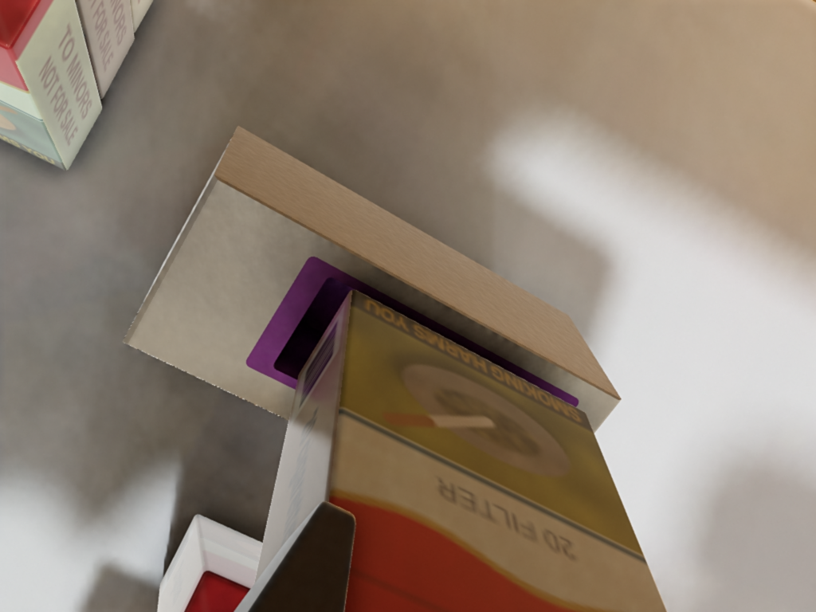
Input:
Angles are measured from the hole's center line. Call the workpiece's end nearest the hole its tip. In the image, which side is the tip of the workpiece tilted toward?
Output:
Right
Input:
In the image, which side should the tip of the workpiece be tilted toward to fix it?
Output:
Left
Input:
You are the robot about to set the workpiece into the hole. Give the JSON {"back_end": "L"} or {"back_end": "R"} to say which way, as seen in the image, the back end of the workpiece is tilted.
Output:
{"back_end": "L"}
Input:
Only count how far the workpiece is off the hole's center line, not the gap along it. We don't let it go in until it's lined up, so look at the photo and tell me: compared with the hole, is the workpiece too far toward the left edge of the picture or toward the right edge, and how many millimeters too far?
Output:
Toward the right edge, 4.9 mm
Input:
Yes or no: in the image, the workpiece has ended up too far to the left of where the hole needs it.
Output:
No
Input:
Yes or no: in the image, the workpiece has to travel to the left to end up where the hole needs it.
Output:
Yes
